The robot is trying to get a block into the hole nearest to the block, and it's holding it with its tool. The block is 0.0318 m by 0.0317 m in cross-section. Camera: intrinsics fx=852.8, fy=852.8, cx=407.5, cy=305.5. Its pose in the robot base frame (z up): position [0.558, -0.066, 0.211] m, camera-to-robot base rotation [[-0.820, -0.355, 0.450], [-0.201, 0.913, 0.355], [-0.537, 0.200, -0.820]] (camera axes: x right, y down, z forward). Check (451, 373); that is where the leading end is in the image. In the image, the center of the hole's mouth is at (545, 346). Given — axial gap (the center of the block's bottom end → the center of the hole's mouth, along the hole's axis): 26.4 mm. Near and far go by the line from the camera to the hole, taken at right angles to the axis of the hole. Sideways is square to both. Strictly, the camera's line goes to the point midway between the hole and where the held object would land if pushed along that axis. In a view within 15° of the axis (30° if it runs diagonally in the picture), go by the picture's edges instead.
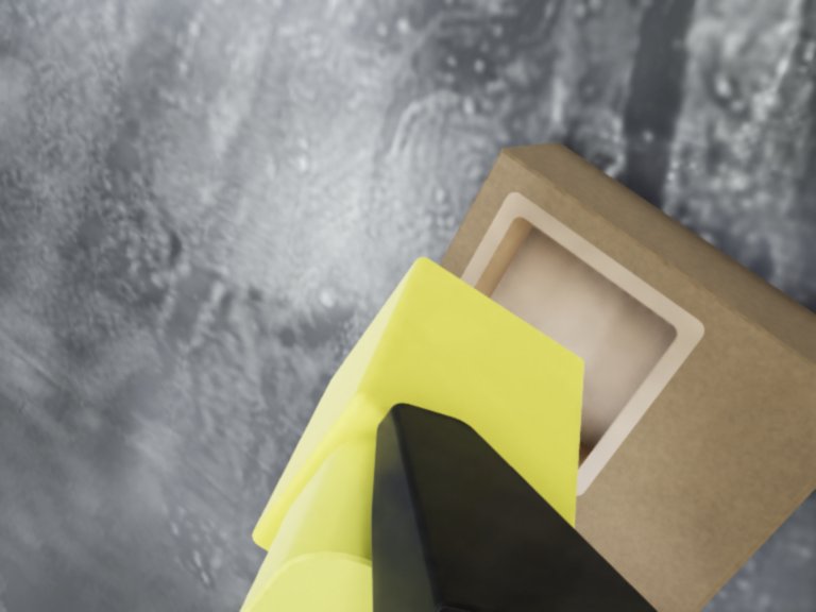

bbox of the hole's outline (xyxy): [432, 213, 681, 476]
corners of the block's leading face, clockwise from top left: (421, 252), (588, 361), (478, 479), (327, 384)
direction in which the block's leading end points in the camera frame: [0.21, -0.48, 0.85]
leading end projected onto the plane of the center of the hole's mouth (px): (519, 337)
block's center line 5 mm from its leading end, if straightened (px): (436, 382)
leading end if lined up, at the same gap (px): (480, 385)
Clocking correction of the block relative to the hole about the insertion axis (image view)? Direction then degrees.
CCW 7 deg
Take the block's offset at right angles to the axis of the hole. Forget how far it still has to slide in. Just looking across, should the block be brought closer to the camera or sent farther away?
closer
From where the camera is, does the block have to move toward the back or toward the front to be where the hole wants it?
front
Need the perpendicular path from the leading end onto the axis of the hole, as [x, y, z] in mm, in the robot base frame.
[-5.4, -0.3, 0.0]
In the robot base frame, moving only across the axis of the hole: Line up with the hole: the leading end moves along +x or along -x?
-x
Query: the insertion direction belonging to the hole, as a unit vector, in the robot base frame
[0.00, 0.00, -1.00]
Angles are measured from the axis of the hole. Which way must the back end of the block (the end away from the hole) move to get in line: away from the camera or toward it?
Away from the camera
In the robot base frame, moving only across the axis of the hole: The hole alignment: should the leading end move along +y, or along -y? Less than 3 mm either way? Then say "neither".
neither
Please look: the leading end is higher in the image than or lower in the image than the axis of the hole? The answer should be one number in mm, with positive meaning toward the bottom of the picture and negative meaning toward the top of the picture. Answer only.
-3.9
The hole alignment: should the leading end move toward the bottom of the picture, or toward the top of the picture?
down
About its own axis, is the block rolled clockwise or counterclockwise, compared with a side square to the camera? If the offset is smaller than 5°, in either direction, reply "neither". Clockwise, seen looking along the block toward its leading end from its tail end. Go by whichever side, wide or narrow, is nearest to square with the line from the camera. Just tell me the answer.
clockwise
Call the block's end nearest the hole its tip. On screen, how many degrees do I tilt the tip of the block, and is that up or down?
24°, down
